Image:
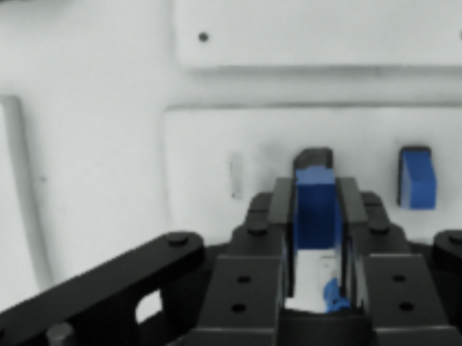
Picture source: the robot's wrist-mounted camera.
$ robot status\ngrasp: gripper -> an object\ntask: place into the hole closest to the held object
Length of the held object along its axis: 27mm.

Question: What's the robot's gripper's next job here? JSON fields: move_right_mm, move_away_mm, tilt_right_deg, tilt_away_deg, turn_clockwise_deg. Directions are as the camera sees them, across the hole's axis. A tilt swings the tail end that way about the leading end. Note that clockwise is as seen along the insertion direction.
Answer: {"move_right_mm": -0.4, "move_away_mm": -2.4, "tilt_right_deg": -1, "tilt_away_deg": 3, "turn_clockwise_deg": 0}
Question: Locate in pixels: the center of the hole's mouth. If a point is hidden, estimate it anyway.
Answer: (313, 178)
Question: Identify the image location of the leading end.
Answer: (314, 190)
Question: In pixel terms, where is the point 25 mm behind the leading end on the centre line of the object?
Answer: (315, 214)
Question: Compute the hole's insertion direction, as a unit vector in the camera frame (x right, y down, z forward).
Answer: [0.08, -0.29, 0.95]
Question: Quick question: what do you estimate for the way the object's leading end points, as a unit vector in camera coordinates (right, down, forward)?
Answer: [0.06, -0.23, 0.97]
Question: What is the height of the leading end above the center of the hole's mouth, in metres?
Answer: 0.005 m
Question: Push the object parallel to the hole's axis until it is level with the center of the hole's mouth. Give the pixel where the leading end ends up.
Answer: (314, 185)
